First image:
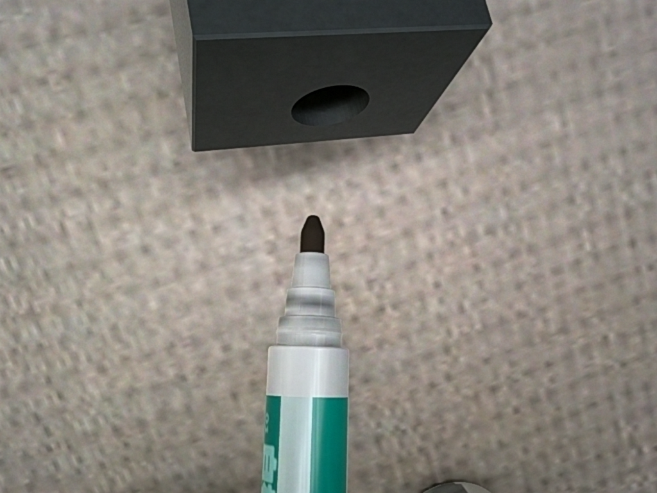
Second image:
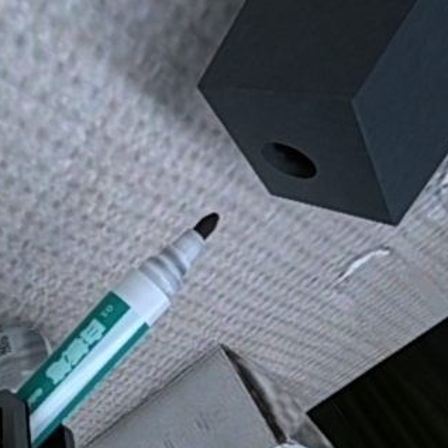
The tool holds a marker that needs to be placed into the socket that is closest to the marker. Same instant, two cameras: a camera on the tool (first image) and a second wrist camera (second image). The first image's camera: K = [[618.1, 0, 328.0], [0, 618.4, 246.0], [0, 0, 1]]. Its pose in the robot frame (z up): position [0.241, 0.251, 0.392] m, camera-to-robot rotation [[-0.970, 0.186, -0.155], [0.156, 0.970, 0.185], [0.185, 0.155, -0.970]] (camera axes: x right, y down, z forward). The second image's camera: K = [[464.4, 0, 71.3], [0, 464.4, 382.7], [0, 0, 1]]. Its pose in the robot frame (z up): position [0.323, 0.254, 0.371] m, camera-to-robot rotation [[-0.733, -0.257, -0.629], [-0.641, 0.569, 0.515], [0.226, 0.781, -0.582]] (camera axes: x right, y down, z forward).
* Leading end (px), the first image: (313, 215)
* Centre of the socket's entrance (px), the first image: (330, 106)
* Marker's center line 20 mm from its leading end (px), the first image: (310, 313)
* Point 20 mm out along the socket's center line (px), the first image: (349, 196)
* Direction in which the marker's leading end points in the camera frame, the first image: [0.03, -0.98, 0.21]
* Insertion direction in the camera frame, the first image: [-0.19, -0.95, 0.26]
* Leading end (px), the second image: (217, 214)
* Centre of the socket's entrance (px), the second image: (288, 161)
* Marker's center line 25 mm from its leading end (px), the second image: (155, 281)
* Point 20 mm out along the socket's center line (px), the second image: (245, 227)
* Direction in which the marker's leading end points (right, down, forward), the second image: [0.68, -0.73, -0.11]
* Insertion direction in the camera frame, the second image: [0.50, -0.84, -0.19]
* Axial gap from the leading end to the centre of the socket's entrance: 21.1 mm
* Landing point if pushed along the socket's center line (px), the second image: (260, 143)
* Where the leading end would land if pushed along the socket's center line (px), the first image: (295, 123)
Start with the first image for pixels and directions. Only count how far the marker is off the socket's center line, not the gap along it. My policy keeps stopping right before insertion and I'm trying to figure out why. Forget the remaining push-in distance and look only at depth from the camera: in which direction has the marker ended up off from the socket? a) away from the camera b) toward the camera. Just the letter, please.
a
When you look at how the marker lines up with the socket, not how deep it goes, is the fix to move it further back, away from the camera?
No
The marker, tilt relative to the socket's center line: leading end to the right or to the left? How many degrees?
13 degrees right
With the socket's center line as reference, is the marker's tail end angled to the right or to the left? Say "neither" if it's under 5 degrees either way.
Left
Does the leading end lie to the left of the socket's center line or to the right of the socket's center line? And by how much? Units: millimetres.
8.0 mm left
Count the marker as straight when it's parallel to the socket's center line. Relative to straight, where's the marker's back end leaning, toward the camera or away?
It's leaning away from the camera.
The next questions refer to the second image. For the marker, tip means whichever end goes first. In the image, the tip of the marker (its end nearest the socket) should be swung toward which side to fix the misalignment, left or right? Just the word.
left
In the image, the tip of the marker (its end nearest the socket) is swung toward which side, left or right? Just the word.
right
